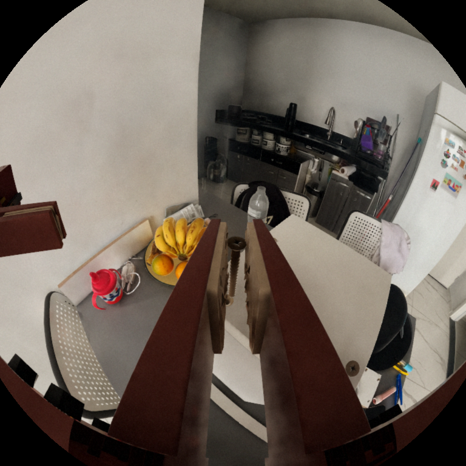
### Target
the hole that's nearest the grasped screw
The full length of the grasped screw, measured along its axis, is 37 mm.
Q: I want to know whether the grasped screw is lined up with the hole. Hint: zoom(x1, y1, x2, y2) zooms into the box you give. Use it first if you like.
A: zoom(180, 260, 280, 360)
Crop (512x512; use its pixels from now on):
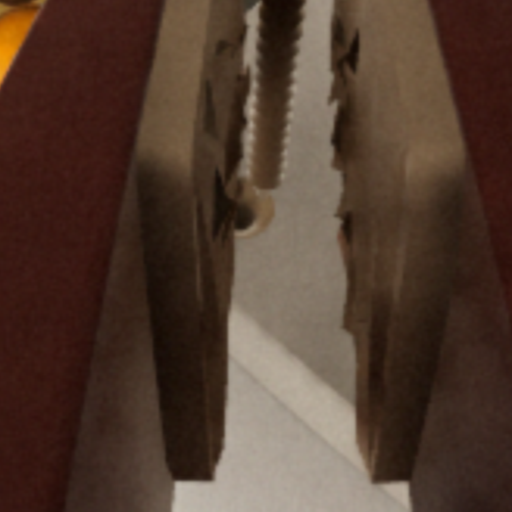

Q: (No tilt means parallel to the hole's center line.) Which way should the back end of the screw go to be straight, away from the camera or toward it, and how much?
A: Toward the camera, 4.3 degrees.

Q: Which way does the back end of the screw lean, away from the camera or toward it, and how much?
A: Away from the camera, 4.3 degrees.

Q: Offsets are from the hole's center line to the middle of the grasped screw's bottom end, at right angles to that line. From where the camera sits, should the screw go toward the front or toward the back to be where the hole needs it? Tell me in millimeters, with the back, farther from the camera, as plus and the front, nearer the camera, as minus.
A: +4.7 mm

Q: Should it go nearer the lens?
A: No

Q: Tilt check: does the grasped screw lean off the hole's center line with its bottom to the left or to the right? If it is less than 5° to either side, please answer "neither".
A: neither
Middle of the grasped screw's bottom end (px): (262, 203)
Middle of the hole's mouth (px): (239, 207)
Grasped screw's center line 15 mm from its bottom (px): (272, 107)
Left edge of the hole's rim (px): (208, 204)
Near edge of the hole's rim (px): (236, 234)
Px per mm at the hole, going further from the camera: 8.0
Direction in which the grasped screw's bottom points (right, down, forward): [-0.06, 0.80, 0.60]

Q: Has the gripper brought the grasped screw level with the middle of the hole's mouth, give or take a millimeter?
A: No
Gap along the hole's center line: 0.0099 m
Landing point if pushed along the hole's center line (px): (256, 247)
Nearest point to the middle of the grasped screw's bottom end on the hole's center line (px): (243, 160)
